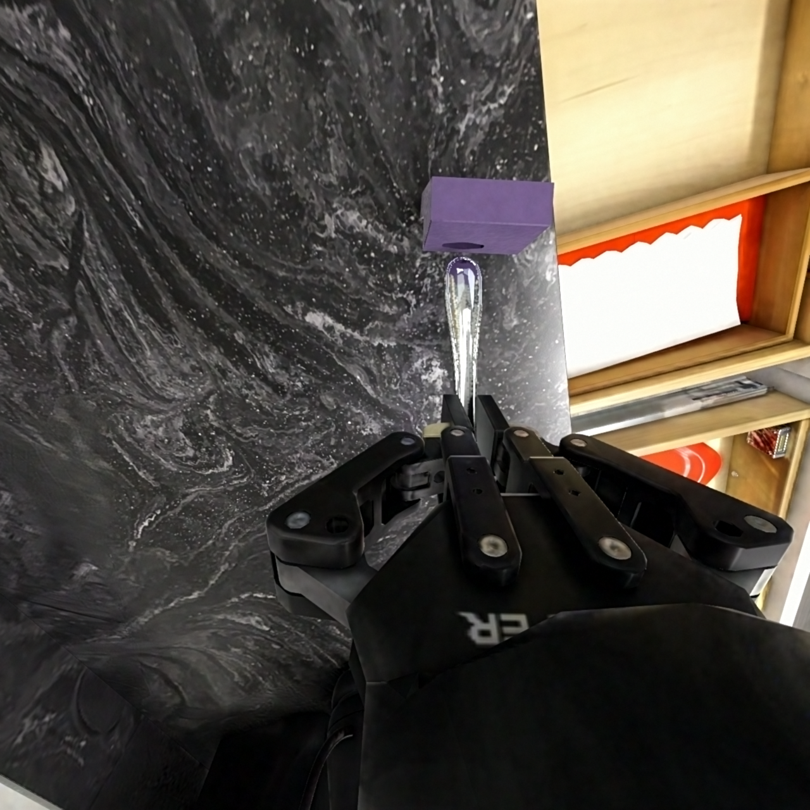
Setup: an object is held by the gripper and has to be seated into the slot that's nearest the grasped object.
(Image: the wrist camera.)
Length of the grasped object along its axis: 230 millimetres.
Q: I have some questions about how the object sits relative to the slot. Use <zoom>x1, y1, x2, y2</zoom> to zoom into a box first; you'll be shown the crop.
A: <zoom>340, 230, 540, 430</zoom>
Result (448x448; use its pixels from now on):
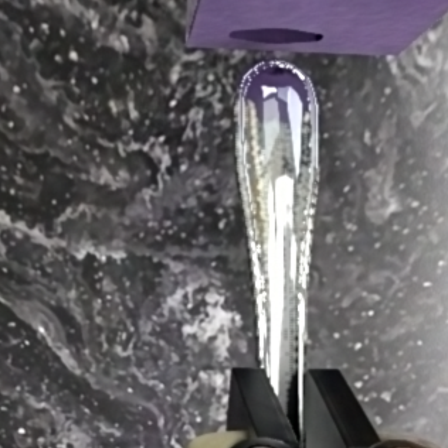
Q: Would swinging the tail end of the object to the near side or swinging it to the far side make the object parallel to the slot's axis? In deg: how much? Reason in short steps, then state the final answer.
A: If it were straight, the object would be seen about 74° from end-on
It's seen about 56° from end-on
Its tail end leans 74 - 56 = 18° to the near side, so its leading end points to the far side
Answer: 18 degrees to the far side
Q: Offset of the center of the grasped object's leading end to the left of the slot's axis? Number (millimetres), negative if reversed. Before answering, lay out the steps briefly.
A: Leading end at (274,61), slot at (276,36)
Gap along the axis ≈ 5.7 mm
Pushed straight in, it lands at (275,35)
Its miss has a component of 0.6 px left
Scale that way ≈ 4.28 px/mm
Offset = 0.6 / 4.28 = 0.1 mm
Answer: 0.1
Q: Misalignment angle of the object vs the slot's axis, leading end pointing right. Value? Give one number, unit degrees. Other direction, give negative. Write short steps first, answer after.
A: Leading end at (274,61)
50 mm back along its center line: (280,258)
If it were straight, that would be at (265,273)
The difference has a component of 14.4 px right
At about 4.32 px/mm, that's 14.4 / 4.32 = 3.3 mm
Its tail end leans asin(3.3 / 50) = 4° that way, so its leading end points left
Answer: -4
